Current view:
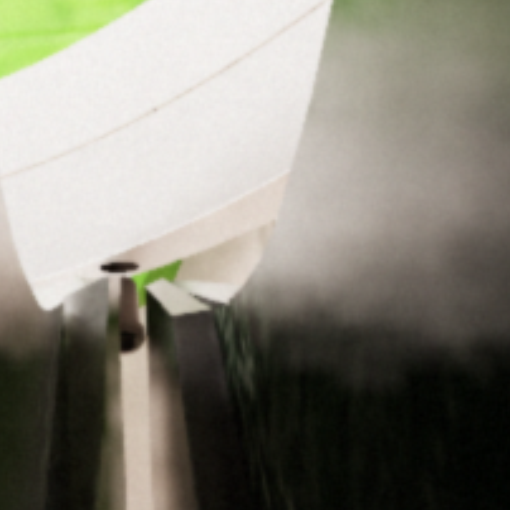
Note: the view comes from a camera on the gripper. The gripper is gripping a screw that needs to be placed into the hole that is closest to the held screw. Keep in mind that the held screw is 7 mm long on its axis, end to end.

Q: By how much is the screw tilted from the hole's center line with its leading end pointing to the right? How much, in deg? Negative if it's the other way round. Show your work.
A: Leading end at (118,287)
10 mm back along its center line: (125,369)
If it were straight, that would be at (124,383)
The difference has a component of 1.2 px to the right
At about 9.36 px/mm, that's 1.2 / 9.36 = 0.1 mm
Its back end leans asin(0.1 / 10) = 1° that way, so its leading end points to the left
So: -1

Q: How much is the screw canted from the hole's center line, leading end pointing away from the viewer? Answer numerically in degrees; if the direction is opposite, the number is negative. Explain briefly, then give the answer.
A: If it were straight, the screw would be seen about 76° from end-on
It's seen about 54° from end-on
Its back end leans 76 - 54 = 22° toward the viewer, so its leading end points away from the viewer
So: 22
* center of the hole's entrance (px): (119,267)
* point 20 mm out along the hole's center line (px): (132,466)
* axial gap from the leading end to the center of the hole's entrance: 2.0 mm
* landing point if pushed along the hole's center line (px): (117,269)
